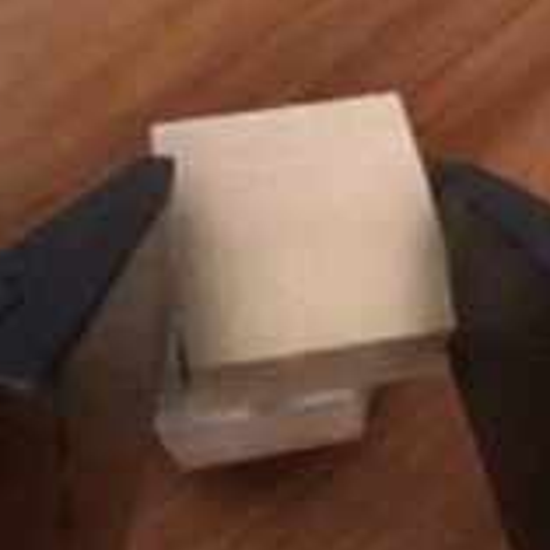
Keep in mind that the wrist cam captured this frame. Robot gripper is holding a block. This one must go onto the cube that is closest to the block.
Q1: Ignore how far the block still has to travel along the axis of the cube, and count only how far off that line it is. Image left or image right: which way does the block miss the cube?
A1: Image right
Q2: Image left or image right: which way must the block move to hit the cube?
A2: Image left
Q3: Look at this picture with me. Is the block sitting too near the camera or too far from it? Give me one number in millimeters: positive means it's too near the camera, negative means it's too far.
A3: +2.7 mm
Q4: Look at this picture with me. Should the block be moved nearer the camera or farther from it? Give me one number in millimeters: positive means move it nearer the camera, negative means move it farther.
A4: -2.7 mm
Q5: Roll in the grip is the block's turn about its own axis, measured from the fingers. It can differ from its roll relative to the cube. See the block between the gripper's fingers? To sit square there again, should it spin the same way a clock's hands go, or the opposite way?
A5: It should spin the same way as a clock's hands, by 10°.
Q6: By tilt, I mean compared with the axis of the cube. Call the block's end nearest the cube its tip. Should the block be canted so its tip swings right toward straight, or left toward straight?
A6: Right
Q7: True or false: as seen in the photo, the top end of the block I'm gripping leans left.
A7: False
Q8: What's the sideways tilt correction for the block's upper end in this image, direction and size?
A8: Left, 5°
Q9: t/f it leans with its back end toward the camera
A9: false
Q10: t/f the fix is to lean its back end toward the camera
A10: true
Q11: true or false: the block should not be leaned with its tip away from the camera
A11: false
